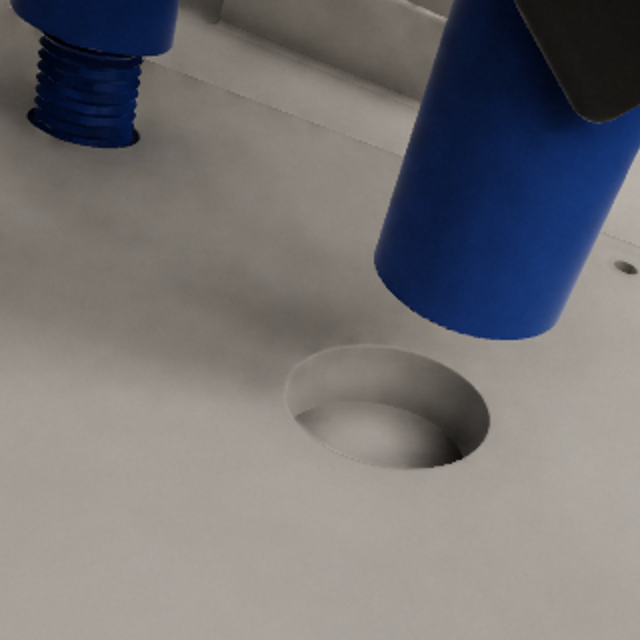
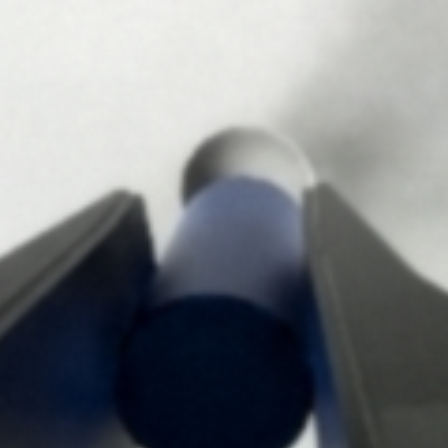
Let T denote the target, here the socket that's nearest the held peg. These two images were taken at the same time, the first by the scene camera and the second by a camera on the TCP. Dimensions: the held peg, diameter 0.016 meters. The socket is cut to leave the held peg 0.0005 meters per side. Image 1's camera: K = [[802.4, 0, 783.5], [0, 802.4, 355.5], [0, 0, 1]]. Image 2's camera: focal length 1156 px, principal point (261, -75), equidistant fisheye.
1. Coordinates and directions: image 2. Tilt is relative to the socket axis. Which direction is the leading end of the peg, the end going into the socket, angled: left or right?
right
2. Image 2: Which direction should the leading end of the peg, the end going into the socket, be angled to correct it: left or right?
left
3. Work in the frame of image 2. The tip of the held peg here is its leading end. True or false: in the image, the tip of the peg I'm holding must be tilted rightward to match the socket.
False
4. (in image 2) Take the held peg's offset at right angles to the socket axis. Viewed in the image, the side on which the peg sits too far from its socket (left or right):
Left
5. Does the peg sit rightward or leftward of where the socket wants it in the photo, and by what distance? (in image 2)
Leftward, 0.7 mm
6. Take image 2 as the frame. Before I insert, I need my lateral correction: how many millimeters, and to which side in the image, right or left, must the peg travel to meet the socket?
0.7 mm, right
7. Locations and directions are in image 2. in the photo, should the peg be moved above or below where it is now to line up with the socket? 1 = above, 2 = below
1
